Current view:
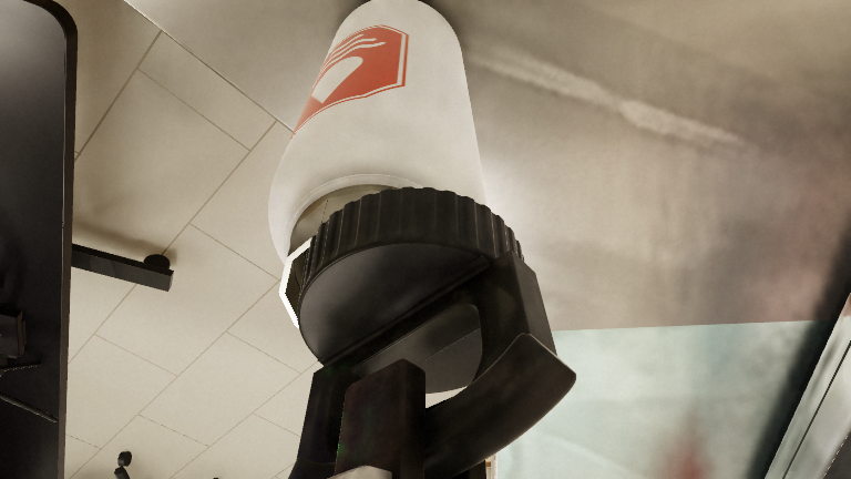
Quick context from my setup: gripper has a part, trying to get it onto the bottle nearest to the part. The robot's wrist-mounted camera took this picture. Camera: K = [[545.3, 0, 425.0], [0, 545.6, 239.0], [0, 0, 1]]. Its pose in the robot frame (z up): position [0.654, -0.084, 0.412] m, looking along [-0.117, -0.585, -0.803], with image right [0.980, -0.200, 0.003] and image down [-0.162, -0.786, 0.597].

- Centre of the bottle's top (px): (370, 296)
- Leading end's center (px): (415, 274)
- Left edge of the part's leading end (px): (305, 268)
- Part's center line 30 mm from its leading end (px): (415, 350)
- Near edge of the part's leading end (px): (425, 184)
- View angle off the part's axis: 44 deg
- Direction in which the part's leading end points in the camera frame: [-0.01, -0.65, 0.76]
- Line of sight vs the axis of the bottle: 43 deg
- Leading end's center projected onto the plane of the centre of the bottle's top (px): (416, 260)
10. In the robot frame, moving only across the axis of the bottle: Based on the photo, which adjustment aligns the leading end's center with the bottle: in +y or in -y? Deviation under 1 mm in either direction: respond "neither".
-y
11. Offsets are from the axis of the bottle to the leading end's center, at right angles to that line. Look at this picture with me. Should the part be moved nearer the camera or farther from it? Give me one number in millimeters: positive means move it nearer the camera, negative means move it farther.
-17.3 mm
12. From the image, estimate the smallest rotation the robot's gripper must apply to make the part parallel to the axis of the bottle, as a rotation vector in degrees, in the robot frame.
[-4, 0, 0]
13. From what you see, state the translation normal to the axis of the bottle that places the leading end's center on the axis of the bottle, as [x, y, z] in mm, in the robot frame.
[-18.9, -12.4, 0.0]
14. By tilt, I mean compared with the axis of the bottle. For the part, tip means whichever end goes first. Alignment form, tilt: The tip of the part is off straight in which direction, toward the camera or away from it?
The tip is off straight by 4° toward the camera.
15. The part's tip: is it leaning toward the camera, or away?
toward
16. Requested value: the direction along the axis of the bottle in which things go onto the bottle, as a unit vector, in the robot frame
[0.00, 0.00, -1.00]
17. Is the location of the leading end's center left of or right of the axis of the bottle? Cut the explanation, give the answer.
Right
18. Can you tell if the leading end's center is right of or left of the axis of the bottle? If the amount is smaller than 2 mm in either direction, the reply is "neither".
Right
